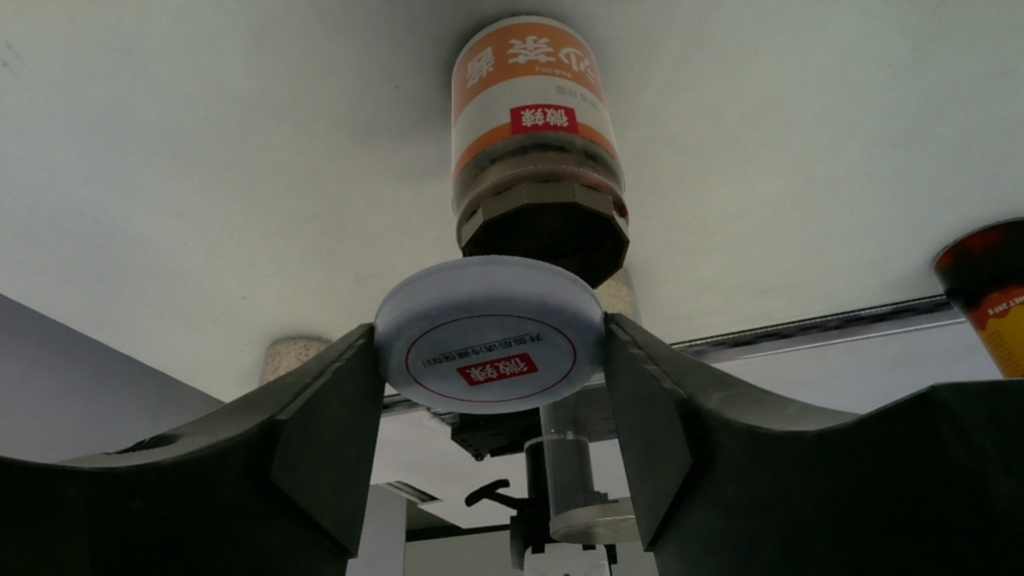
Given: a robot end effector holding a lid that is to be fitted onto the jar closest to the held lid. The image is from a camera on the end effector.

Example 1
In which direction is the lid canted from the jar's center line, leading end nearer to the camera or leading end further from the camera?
Further
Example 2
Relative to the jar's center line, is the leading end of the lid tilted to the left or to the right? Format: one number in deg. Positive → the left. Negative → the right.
0.1
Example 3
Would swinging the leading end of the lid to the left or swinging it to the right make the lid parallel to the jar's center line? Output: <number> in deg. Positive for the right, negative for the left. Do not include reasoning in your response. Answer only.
0.1
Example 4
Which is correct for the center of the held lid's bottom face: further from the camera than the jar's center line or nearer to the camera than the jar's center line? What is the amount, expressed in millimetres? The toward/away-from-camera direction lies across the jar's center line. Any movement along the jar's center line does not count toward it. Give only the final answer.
Nearer, 13.6 mm
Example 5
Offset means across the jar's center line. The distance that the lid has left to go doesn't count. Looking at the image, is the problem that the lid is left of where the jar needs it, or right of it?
It's left of it.
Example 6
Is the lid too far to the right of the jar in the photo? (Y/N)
N
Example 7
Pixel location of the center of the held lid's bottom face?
(490,329)
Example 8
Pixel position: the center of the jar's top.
(544,258)
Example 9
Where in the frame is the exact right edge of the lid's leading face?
(603,320)
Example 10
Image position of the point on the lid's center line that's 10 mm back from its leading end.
(491,360)
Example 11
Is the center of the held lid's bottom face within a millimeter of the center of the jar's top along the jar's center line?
No
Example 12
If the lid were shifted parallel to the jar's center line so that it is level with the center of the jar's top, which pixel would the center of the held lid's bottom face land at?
(486,237)
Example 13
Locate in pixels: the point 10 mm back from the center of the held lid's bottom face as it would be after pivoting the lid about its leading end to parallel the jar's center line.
(491,362)
